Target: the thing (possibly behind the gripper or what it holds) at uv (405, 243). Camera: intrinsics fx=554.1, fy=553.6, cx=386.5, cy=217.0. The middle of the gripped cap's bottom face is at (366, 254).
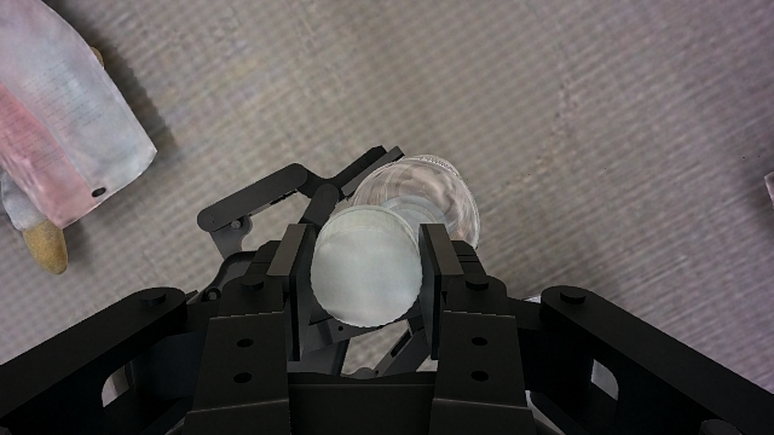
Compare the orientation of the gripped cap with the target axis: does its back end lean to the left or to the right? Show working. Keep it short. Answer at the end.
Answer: Leading end at (366, 254)
10 mm back along its center line: (366, 269)
If it were straight, that would be at (362, 262)
The difference has a component of 3.8 px to the right
At about 3.63 px/mm, that's 3.8 / 3.63 = 1.0 mm
Its back end leans asin(1.0 / 10) = 6° that way, so its leading end points to the left
=> Right

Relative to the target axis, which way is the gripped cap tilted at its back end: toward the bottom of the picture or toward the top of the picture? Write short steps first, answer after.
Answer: Leading end at (366, 254)
10 mm back along its center line: (366, 269)
If it were straight, that would be at (362, 262)
The difference has a component of 7.4 px toward the bottom of the picture
At about 3.58 px/mm, that's 7.4 / 3.58 = 2.1 mm
Its back end leans asin(2.1 / 10) = 12° that way, so its leading end points toward the top of the picture
=> Down

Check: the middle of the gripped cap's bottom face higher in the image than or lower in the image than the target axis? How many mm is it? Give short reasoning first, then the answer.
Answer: Leading end at (366, 254), target at (405, 243)
Gap along the axis ≈ 33.8 mm
Pushed straight on, it lands at (379, 236)
Its miss has a component of 7.3 px toward the top of the picture
Scale that way ≈ 2.81 px/mm
Offset = 7.3 / 2.81 = 2.6 mm
=> 2.6 mm higher

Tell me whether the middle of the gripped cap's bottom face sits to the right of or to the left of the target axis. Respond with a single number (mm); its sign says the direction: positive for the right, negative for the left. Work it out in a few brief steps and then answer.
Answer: Leading end at (366, 254), target at (405, 243)
Gap along the axis ≈ 33.8 mm
Pushed straight on, it lands at (379, 236)
Its miss has a component of 25.5 px to the left
Scale that way ≈ 2.84 px/mm
Offset = 25.5 / 2.84 = 9.0 mm
=> -9.0
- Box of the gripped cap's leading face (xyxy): [314, 204, 419, 302]
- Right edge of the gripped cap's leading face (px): (419, 253)
